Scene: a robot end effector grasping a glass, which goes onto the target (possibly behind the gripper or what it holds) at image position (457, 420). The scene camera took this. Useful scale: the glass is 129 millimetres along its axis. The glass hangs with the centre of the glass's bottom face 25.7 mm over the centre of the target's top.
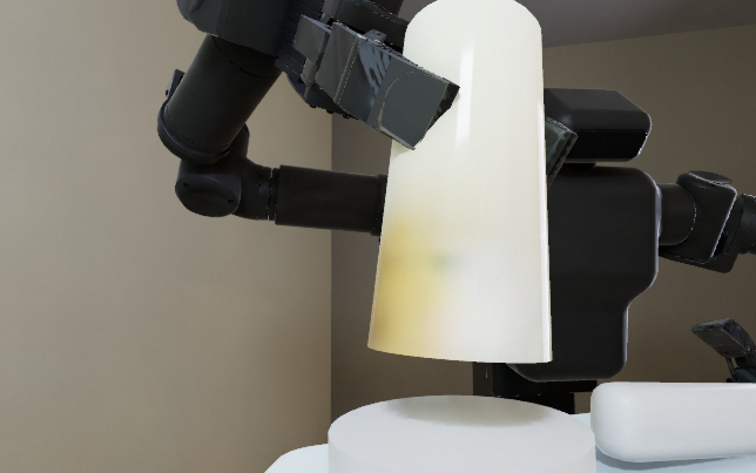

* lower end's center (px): [458, 351]
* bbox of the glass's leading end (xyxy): [368, 343, 552, 362]
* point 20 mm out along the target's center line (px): [456, 365]
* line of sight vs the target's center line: 74°
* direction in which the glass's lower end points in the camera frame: [-0.06, 0.99, -0.15]
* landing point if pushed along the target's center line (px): [459, 422]

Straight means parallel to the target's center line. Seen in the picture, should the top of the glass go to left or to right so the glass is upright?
left

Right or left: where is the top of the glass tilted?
right

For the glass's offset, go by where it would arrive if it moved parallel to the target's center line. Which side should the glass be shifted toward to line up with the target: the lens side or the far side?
the far side

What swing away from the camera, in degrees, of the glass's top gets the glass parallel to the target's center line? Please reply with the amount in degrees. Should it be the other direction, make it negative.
-4

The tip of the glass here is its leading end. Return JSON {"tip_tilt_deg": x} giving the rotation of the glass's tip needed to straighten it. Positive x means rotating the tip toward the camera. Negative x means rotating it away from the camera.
{"tip_tilt_deg": -4}
